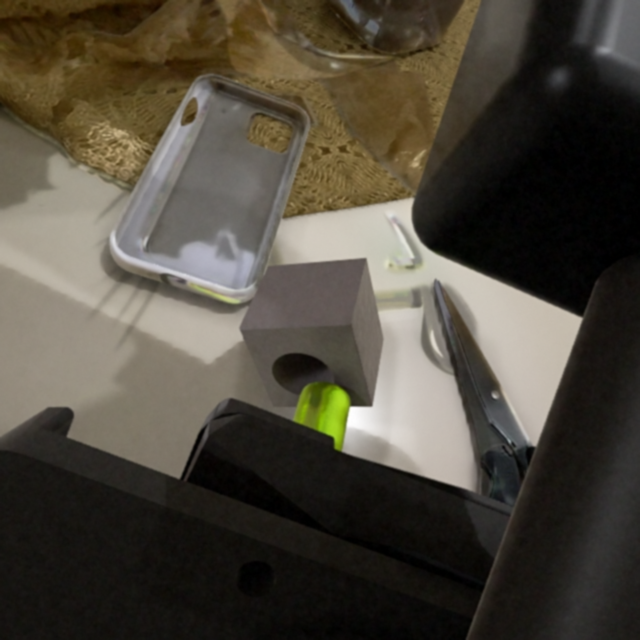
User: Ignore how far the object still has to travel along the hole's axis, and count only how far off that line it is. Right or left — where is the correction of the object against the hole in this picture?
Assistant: Left
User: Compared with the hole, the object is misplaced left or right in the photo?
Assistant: Right
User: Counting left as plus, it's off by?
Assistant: -9.8 mm
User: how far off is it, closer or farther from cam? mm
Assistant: farther, 3.6 mm
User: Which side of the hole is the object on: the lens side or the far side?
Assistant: the far side
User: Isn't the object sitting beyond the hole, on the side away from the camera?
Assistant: Yes
